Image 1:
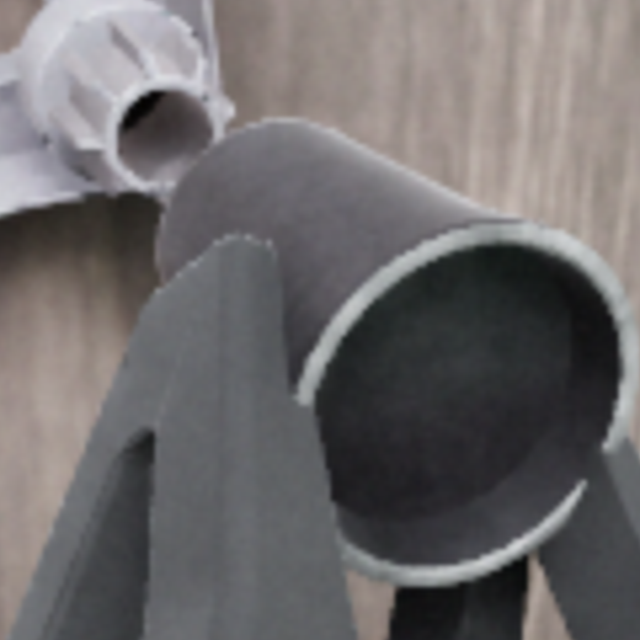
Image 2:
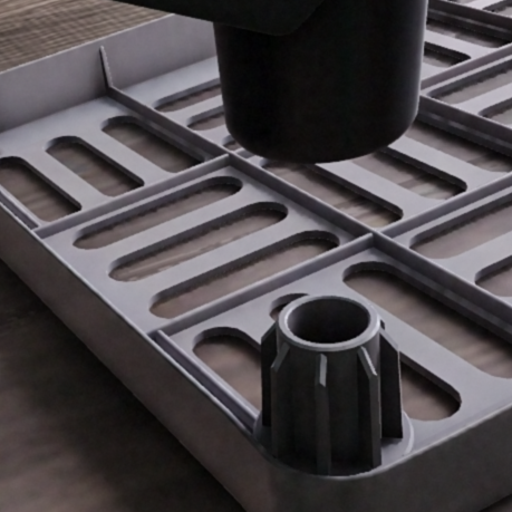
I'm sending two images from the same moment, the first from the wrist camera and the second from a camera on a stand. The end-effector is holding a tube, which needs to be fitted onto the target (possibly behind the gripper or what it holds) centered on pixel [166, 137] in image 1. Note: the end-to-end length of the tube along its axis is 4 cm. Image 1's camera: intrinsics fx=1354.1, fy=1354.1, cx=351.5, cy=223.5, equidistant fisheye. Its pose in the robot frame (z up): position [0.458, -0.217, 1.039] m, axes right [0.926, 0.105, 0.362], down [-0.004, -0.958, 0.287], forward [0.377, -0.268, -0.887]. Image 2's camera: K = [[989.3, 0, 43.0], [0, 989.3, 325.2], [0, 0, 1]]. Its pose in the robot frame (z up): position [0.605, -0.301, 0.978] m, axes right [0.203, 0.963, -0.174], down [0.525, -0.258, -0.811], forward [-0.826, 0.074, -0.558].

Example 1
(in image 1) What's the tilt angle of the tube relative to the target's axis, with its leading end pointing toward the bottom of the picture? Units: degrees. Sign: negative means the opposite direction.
-2

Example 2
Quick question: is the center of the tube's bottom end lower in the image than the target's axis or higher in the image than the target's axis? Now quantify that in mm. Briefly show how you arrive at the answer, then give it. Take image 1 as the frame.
Leading end at (269, 233), target at (166, 137)
Gap along the axis ≈ 31.7 mm
Pushed straight on, it lands at (184, 151)
Its miss has a component of 16.2 px toward the bottom of the picture
Scale that way ≈ 8.48 px/mm
Offset = 16.2 / 8.48 = 1.9 mm
=> 1.9 mm lower
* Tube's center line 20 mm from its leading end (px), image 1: (356, 310)
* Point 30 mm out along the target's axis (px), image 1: (242, 210)
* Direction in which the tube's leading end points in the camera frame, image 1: [-0.41, -0.31, 0.86]
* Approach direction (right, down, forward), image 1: [-0.36, -0.29, 0.89]
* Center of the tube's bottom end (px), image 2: (319, 121)
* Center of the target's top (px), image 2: (327, 319)
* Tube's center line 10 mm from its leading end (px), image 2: (317, 44)
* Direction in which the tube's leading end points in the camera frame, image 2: [0.18, 0.78, 0.60]
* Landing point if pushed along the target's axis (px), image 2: (323, 330)

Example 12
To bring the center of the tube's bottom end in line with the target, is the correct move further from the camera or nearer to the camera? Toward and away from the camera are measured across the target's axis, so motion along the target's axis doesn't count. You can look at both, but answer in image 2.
Further

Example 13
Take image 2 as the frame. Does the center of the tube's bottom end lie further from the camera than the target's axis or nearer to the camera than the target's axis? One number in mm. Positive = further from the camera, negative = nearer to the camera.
-2.7
